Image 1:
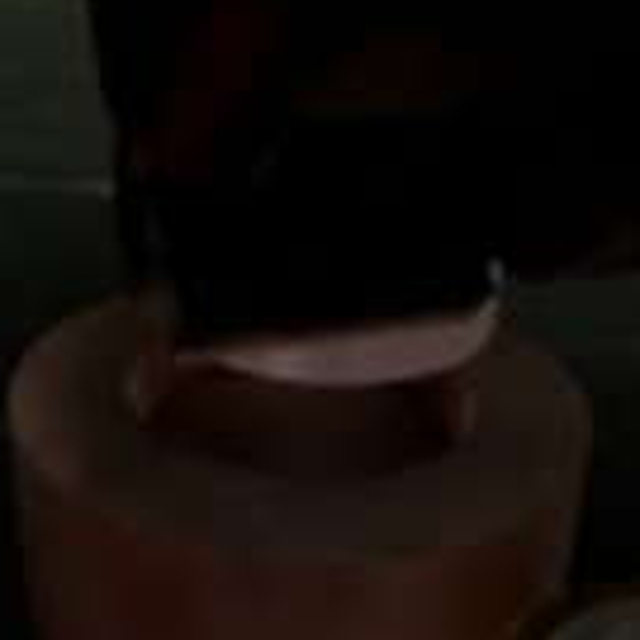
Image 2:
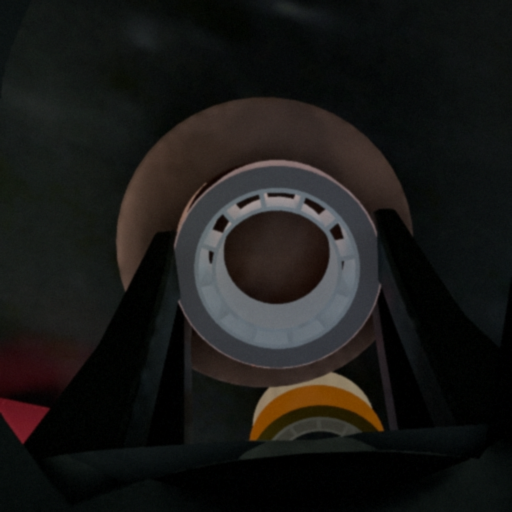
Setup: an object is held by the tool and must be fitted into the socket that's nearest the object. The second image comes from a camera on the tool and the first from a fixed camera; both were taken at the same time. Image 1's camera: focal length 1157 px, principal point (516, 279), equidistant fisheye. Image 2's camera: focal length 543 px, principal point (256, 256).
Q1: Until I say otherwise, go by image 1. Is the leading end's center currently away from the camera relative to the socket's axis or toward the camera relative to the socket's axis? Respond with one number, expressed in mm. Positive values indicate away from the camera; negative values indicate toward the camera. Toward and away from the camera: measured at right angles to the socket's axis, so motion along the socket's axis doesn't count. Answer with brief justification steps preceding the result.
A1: Image 1: leading end at (325, 306), socket at (302, 384)
Image 2: leading end at (276, 253), socket at (263, 251)
Let g be the gap along the axis, d the offset away from image 1's camera, and s the offset to the right in image 1
s ≈ 2.3 mm
In image 1 it looks 10.3 mm out along the axis: 0.88 g + 0.47 d = 10.3
In image 2 it looks 0.1 mm out along the axis: 0.22 g - 0.93 d + 0.3 s = 0.1
Solving: g = 10.1 mm, d = 3.0 mm
Answer: 3.0
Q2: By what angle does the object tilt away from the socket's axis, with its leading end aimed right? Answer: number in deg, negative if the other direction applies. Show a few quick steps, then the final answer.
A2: Leading end at (325, 306)
10 mm back along its center line: (329, 234)
If it were straight, that would be at (330, 234)
The difference has a component of 0.7 px left
At about 7.86 px/mm, that's 0.7 / 7.86 = 0.1 mm
Its back end leans asin(0.1 / 10) = 1° that way, so its leading end points right
Answer: 1
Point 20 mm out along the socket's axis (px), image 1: (311, 242)
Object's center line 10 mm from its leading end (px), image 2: (276, 263)
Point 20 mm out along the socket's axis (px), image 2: (261, 271)
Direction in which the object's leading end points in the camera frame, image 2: [0.04, -0.22, 0.98]
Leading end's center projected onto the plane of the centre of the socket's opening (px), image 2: (276, 244)
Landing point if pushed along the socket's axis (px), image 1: (320, 375)
